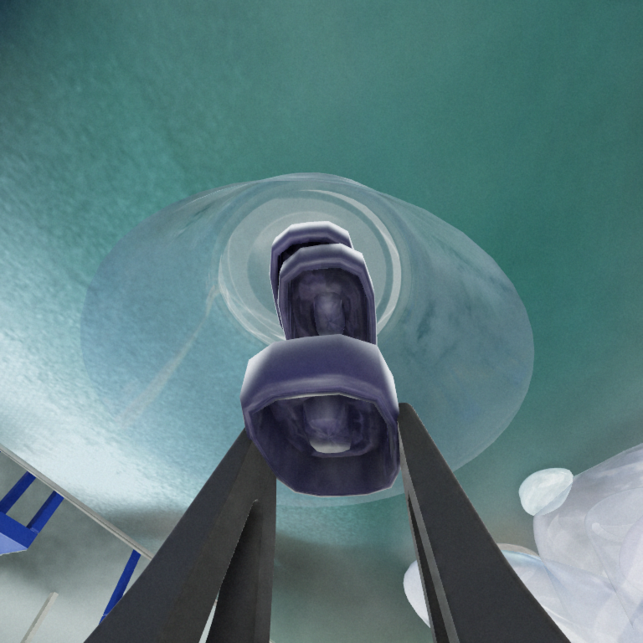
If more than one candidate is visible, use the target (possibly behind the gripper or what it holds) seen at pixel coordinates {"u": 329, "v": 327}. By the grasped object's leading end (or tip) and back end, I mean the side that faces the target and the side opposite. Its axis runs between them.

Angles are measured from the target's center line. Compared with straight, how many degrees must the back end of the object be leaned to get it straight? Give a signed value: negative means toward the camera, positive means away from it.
-10°
